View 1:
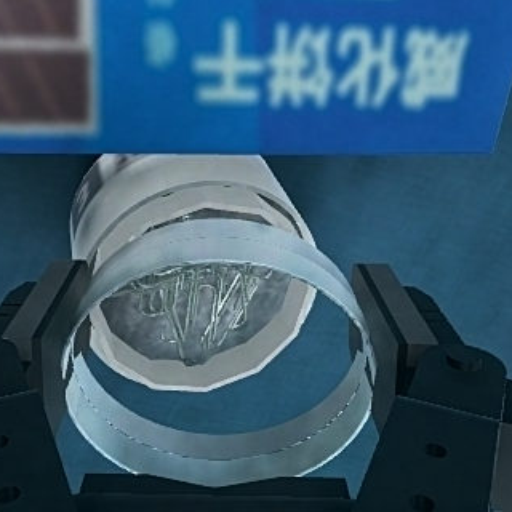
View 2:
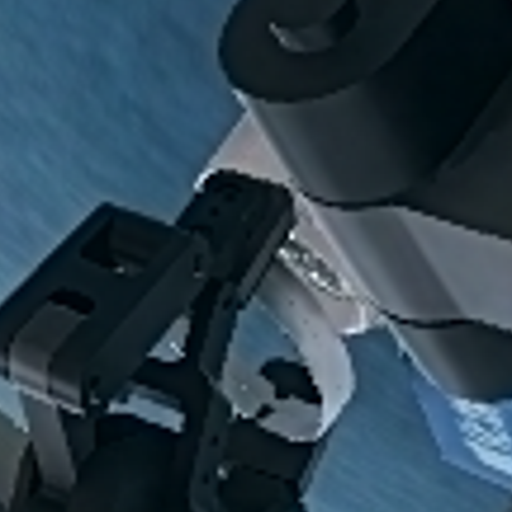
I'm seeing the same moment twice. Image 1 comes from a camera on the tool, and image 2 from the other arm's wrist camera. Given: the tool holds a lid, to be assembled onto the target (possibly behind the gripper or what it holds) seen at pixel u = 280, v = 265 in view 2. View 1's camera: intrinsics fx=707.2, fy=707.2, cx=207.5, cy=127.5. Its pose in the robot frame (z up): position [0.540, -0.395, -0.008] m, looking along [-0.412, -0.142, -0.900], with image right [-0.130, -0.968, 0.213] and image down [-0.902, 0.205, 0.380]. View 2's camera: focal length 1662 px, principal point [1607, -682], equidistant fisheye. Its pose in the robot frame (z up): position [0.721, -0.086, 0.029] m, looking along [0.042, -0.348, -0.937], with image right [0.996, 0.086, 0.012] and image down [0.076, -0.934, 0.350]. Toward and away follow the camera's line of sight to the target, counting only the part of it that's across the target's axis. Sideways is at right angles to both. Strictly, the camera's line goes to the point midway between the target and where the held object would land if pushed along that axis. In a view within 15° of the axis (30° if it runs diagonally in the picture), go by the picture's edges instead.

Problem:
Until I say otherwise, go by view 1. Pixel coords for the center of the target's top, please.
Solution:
[206, 302]
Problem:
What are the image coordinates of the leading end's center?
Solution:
[218, 336]
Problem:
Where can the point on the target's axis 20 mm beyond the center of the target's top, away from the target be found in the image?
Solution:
[227, 364]
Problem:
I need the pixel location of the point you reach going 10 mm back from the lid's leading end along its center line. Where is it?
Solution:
[218, 374]
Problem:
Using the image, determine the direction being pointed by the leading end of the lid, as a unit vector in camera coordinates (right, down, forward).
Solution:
[0.02, -0.45, 0.89]
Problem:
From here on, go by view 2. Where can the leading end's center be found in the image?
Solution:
[260, 311]
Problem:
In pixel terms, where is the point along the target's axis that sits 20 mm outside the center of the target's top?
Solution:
[242, 324]
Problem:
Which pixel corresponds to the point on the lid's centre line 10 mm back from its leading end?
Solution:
[236, 334]
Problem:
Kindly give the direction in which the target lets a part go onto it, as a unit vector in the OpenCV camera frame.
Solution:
[-0.01, -0.35, 0.94]
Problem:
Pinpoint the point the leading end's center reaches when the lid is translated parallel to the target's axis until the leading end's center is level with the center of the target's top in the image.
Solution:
[288, 268]
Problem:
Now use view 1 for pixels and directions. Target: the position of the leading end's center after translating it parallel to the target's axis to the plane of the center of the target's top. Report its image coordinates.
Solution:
[203, 292]
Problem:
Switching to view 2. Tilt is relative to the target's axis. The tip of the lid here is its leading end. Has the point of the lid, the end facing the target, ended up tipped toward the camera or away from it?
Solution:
Away from it
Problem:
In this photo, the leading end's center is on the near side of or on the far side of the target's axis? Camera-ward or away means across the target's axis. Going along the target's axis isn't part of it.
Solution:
near side
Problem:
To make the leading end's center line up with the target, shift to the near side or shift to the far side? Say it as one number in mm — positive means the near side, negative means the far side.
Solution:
-2.0
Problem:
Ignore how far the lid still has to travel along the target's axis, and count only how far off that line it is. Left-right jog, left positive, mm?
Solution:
1.9 mm
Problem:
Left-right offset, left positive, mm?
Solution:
-1.9 mm
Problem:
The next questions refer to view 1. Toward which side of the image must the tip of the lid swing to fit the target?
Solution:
Left
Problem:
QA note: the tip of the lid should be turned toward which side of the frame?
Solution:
Left
